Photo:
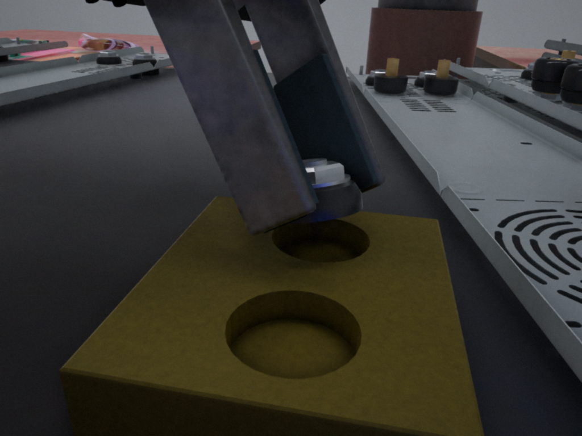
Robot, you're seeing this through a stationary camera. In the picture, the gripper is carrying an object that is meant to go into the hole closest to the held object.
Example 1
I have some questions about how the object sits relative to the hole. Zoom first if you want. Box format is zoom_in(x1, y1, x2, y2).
zoom_in(220, 130, 430, 340)
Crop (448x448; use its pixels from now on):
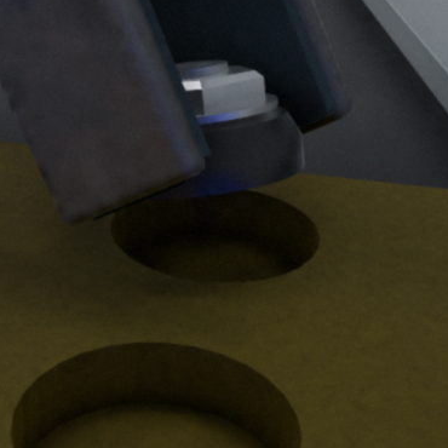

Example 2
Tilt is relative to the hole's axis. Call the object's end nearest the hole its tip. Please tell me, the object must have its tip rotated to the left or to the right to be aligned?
To the left.

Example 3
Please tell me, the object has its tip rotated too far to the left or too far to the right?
Too far to the right.

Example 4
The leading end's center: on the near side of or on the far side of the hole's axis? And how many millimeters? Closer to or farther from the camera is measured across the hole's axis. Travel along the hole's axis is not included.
4.0 mm to the near side

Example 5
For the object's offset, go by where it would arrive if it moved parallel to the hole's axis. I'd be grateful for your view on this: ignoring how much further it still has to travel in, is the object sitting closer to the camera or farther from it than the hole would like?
closer

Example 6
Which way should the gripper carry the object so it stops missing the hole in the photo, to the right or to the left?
It should carry it to the right.

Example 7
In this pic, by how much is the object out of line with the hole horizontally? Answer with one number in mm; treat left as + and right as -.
+3.0 mm

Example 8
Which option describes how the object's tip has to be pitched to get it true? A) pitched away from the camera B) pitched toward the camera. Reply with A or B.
A

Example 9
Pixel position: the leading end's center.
(197, 173)

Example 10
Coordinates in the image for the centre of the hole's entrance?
(214, 229)

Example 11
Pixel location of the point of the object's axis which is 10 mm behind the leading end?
(189, 102)

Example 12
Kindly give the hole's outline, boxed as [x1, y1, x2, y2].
[111, 185, 319, 282]

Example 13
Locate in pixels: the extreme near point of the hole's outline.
(212, 282)

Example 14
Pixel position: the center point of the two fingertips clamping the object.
(216, 160)

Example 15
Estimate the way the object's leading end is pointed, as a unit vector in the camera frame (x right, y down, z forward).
[0.11, 0.97, 0.20]

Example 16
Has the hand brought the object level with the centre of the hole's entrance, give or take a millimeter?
No

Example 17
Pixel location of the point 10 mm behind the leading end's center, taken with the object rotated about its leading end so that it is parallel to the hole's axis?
(200, 106)

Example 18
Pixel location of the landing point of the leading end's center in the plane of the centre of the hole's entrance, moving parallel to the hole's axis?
(193, 240)
